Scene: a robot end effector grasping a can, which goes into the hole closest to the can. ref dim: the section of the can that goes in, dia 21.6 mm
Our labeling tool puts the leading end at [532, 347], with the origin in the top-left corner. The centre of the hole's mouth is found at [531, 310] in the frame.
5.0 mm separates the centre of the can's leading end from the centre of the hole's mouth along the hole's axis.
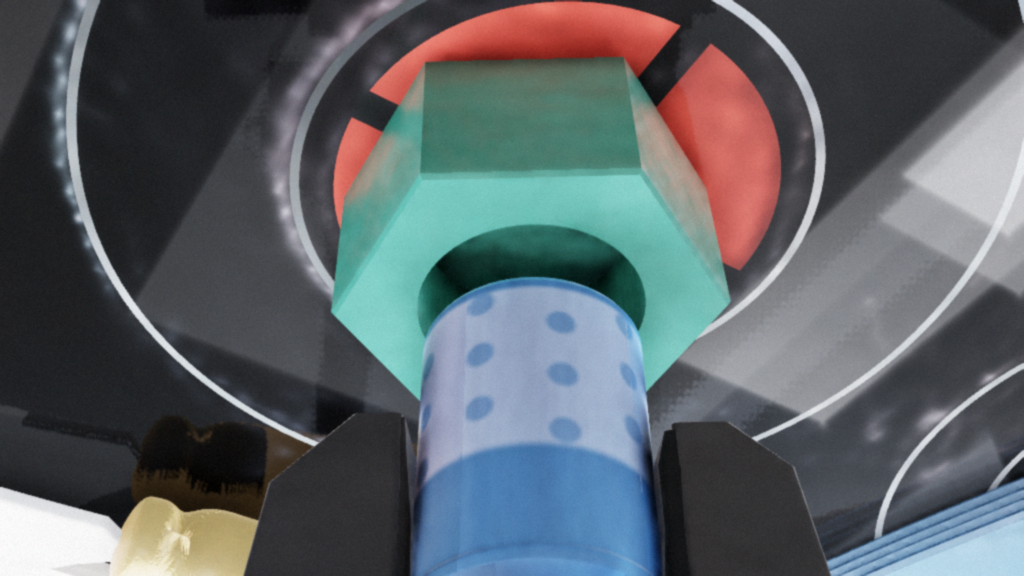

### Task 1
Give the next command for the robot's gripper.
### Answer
Tilt the can's rear end 3 degrees towards the camera, pivoting on its leading end. Then push it straight in.
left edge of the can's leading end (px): [424, 350]
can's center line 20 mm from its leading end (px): [535, 519]
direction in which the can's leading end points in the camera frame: [0.00, -0.73, 0.68]
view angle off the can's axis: 50 degrees
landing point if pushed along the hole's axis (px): [530, 311]
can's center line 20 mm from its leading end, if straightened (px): [540, 512]
